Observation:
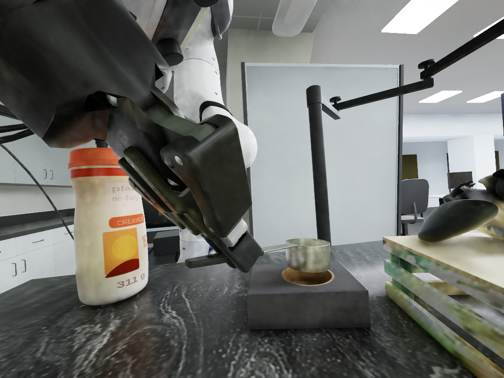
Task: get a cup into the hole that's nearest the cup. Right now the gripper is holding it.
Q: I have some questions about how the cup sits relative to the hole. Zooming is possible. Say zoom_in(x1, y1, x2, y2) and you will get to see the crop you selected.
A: zoom_in(240, 210, 350, 320)
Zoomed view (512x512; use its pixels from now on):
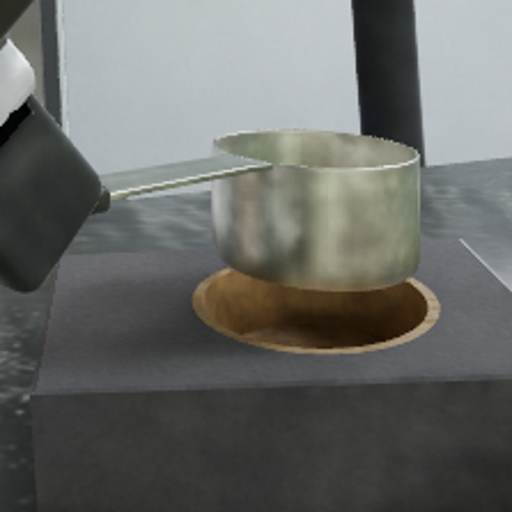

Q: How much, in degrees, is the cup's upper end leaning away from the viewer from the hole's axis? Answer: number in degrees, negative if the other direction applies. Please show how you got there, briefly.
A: If it were straight, the cup would be seen about 70° from end-on
It's seen about 74° from end-on
Its upper end leans 74 - 70 = 4° away from the viewer, so its leading end points toward the viewer
=> 4

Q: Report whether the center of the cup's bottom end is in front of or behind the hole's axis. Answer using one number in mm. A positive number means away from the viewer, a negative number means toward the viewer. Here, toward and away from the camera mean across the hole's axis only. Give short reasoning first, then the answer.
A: Leading end at [313, 262], hole at [312, 299]
Gap along the axis ≈ 7.6 mm
Pushed straight in, it lands at [316, 298]
Its miss has a component of 0.9 px away from the viewer
Scale that way ≈ 1.93 px/mm
Offset = 0.9 / 1.93 = 0.5 mm
=> 0.5

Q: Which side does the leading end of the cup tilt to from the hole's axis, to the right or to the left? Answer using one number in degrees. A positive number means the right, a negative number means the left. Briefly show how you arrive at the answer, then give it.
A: Leading end at [313, 262]
20 mm back along its center line: [313, 165]
If it were straight, that would be at [306, 167]
The difference has a component of 6.7 px to the right
At about 4.89 px/mm, that's 6.7 / 4.89 = 1.4 mm
Its upper end leans asin(1.4 / 20) = 4° that way, so its leading end points to the left
=> -4

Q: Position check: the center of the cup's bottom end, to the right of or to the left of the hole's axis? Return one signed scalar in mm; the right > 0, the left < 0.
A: 0.8

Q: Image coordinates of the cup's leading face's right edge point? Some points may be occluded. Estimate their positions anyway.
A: [416, 270]

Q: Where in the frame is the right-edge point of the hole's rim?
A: [427, 302]

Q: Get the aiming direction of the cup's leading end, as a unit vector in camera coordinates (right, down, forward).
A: [-0.01, 1.00, -0.05]

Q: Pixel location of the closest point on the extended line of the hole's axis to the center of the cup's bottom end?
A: [309, 263]
